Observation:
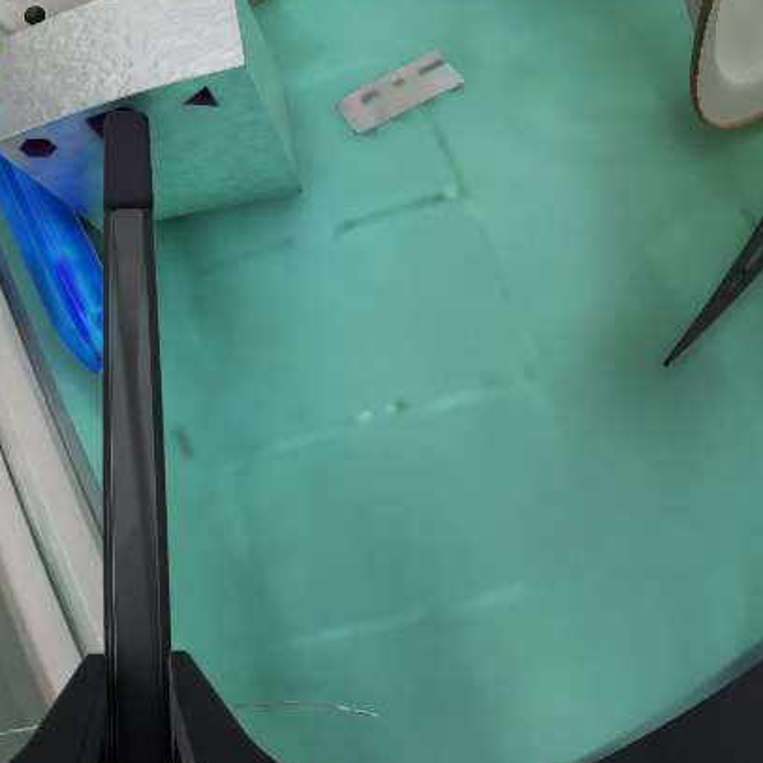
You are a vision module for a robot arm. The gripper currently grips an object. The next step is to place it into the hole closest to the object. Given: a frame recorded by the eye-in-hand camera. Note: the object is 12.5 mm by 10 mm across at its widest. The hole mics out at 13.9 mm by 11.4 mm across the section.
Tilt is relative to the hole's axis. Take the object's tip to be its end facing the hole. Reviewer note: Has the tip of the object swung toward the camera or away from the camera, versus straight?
The tip has swung 14° away from the camera.

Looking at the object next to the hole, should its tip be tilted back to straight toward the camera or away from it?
Its tip should be tilted back toward the camera.

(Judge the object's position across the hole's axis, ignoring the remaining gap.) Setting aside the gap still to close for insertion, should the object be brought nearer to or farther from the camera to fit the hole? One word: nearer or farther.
farther

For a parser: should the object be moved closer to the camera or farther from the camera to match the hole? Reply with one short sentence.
It should be moved farther from the camera.

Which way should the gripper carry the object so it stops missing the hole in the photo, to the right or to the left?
It should carry it to the left.

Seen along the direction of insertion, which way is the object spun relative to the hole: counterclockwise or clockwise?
It's spun clockwise.
